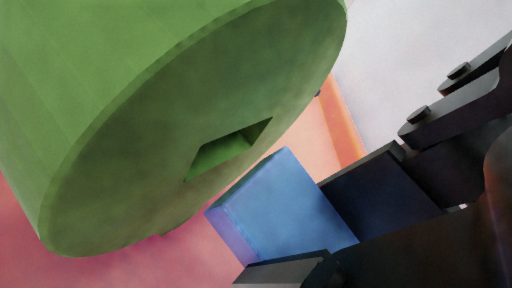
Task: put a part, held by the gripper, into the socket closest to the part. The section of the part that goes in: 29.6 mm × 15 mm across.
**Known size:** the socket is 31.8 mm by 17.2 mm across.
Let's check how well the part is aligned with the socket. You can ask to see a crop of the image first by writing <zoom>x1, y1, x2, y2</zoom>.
<zoom>150, 58, 380, 288</zoom>
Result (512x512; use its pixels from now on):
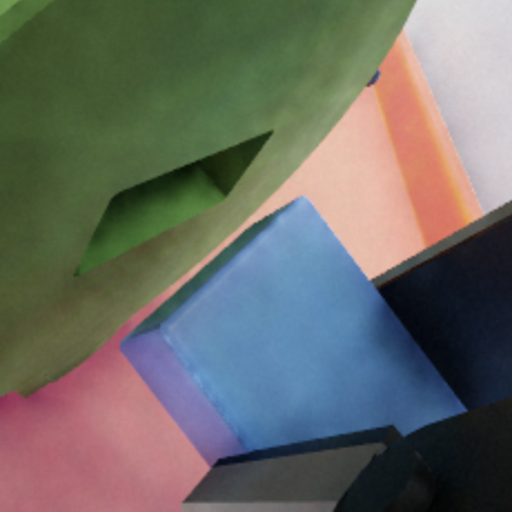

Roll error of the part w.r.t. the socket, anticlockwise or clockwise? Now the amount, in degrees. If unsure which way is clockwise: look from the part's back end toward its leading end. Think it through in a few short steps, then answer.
Across its leading end, its midline runs from (131, 335) to (276, 208)
Matched to the socket, that would run from (142, 330) to (265, 215)
So it's rolled about 11° anticlockwise
Final answer: anticlockwise, 11 deg

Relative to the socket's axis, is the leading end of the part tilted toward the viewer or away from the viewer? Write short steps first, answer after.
If it were straight, the part would be seen about 81° from end-on
It's seen about 96° from end-on
Its back end leans 96 - 81 = 15° away from the viewer, so its leading end points toward the viewer
Final answer: toward

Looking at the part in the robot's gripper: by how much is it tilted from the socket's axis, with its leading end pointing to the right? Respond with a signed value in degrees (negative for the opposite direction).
4

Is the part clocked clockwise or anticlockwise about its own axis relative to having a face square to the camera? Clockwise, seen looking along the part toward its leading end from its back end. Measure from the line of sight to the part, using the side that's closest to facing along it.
clockwise
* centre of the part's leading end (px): (213, 264)
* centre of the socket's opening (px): (181, 198)
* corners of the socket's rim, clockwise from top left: (114, 194), (276, 128), (224, 200), (68, 281)
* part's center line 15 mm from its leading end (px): (281, 354)
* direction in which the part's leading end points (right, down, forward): [-0.60, -0.80, -0.02]
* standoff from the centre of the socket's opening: 9.5 mm
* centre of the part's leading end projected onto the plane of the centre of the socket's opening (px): (167, 211)
